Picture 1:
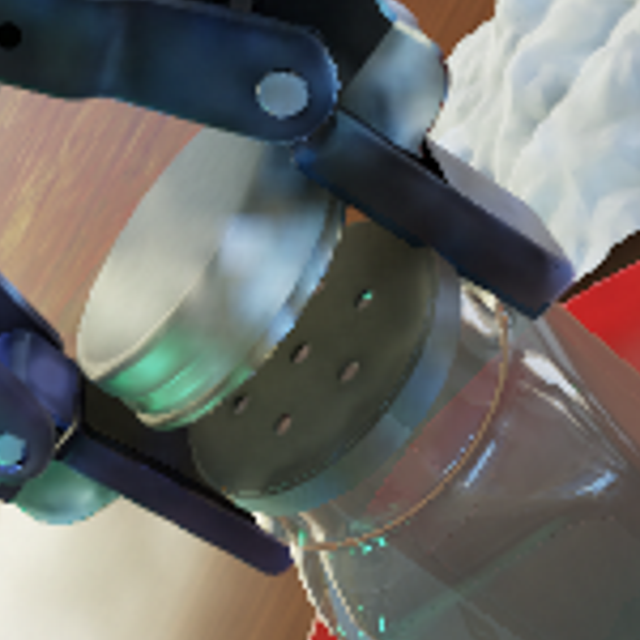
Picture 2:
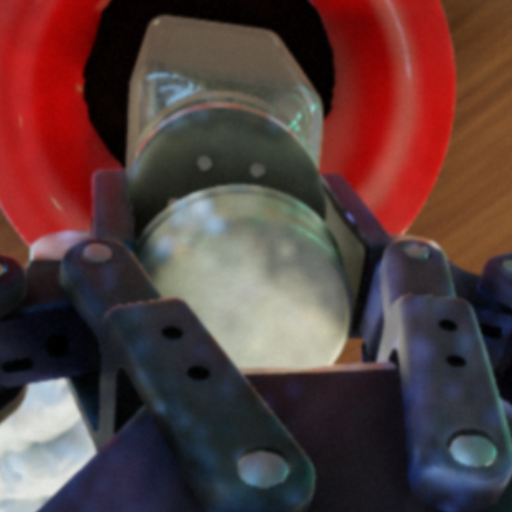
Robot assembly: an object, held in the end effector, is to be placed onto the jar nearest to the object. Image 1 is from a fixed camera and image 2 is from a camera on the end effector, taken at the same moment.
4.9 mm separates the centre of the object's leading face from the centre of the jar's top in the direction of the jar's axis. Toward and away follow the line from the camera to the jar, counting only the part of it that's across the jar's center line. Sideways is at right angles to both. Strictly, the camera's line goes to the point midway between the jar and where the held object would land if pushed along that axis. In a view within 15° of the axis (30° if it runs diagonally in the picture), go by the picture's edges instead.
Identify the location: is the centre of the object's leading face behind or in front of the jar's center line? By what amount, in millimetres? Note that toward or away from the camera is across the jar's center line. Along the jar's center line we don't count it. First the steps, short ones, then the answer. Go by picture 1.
Picture 1: leading end at (237, 286), jar at (298, 350)
Picture 2: leading end at (237, 289), jar at (226, 213)
Let g be the gap along the axis, d the offset away from picture 1's camera, and s the offset downward in picture 1
s ≈ -2.2 mm
In picture 1 it looks 11.6 mm out along the axis: 0.87 g + 0.5 d = 11.6
In picture 2 it looks 15.6 mm out along the axis: 0.37 g + 0.93 d - 0.08 s = 15.6
Solving: g = 4.9 mm, d = 14.6 mm
Answer: 14.6 mm behind
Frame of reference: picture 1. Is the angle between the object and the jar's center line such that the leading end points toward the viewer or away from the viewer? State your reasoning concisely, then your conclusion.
If it were straight, the object would be seen about 64° from end-on
It's seen about 71° from end-on
Its back end leans 71 - 64 = 7° away from the viewer, so its leading end points toward the viewer
Answer: Toward
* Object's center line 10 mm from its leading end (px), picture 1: (176, 248)
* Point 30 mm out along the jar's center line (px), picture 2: (239, 279)
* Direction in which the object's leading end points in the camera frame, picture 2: [-0.01, -0.41, 0.91]
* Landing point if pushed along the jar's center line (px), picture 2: (235, 278)
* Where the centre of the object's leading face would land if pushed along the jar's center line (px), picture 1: (263, 305)
